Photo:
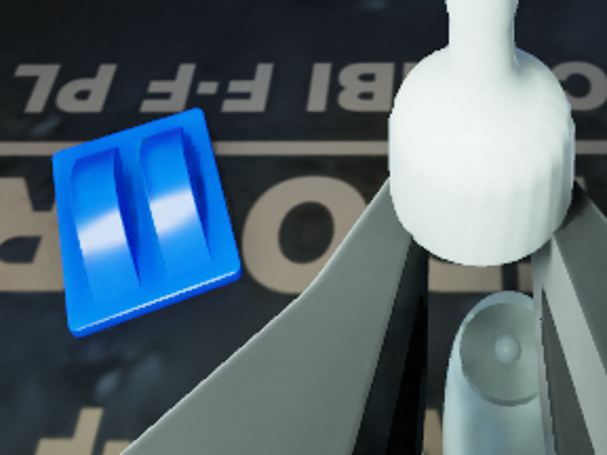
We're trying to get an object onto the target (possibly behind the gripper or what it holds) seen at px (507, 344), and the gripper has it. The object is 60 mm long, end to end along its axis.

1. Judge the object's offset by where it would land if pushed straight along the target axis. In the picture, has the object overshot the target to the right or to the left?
It has overshot to the left.

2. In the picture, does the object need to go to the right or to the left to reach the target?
It needs to go to the right.

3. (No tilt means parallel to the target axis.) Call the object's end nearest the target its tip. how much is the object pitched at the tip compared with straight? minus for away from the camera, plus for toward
+2°

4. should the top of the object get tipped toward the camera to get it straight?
yes

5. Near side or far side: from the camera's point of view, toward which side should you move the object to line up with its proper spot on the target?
Far side

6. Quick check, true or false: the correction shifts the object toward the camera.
False

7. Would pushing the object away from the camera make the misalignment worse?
No
